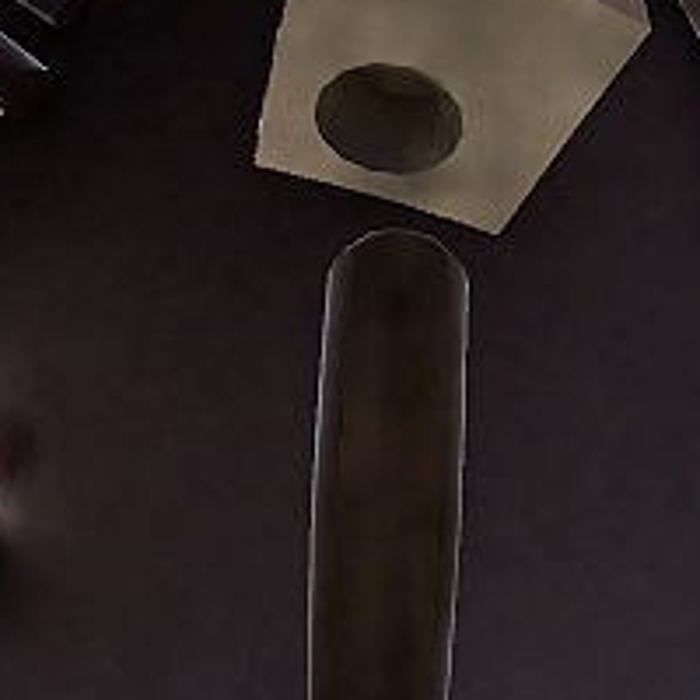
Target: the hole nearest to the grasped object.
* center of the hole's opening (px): (388, 122)
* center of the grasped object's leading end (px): (399, 254)
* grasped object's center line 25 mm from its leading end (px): (393, 361)
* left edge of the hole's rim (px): (313, 109)
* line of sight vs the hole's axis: 39 deg
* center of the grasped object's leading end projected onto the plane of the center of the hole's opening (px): (414, 175)
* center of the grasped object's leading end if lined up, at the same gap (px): (368, 200)
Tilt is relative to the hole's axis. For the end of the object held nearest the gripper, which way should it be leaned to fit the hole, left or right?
left
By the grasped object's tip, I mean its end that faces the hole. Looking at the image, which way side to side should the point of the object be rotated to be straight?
Right
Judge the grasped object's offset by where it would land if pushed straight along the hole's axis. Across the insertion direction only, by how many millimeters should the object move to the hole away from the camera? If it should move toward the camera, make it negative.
-14.8 mm
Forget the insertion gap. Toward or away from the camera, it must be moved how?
Toward the camera
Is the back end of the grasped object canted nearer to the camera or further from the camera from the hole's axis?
further
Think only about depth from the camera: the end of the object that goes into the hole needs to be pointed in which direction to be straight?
Away from the camera
